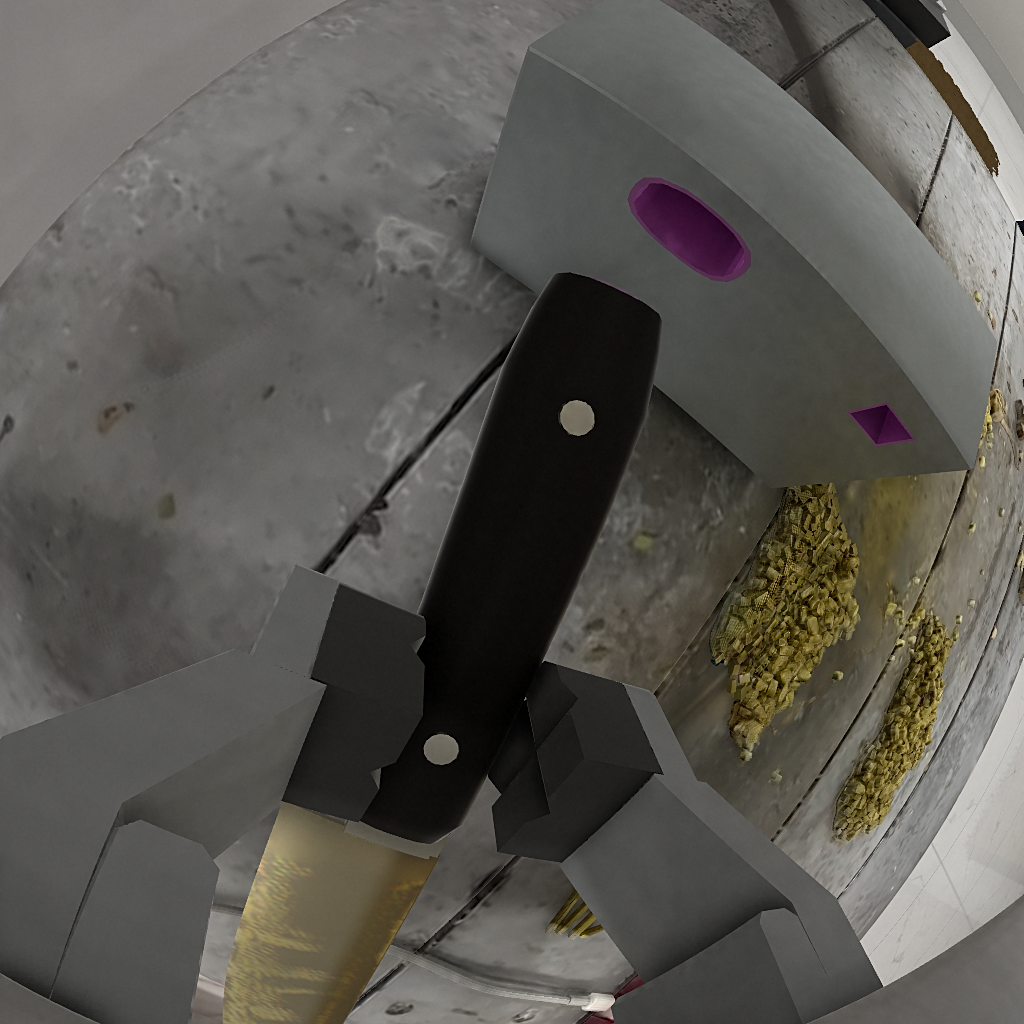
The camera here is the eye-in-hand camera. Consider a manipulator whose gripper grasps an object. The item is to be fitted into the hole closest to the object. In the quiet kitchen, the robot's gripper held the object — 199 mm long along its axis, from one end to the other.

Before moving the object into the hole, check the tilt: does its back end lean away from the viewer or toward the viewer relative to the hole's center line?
Away
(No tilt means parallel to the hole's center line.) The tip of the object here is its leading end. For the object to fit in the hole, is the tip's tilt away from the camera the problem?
No
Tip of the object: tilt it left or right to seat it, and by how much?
Right by 12°
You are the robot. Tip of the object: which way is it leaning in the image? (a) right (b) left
b
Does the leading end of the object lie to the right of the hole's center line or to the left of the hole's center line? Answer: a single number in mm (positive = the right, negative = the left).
-3.1
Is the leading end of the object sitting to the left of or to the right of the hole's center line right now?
Left
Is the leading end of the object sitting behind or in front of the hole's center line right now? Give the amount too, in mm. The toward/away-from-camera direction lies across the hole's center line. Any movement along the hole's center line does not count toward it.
In front, 2.9 mm
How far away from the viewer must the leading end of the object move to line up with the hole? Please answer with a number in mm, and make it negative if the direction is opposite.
2.9
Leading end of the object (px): (613, 295)
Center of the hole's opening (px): (688, 230)
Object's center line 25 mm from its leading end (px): (542, 467)
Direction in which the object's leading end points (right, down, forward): [0.39, -0.92, 0.07]
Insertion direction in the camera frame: [0.56, -0.82, 0.13]
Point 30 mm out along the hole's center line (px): (591, 367)
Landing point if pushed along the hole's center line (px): (679, 208)
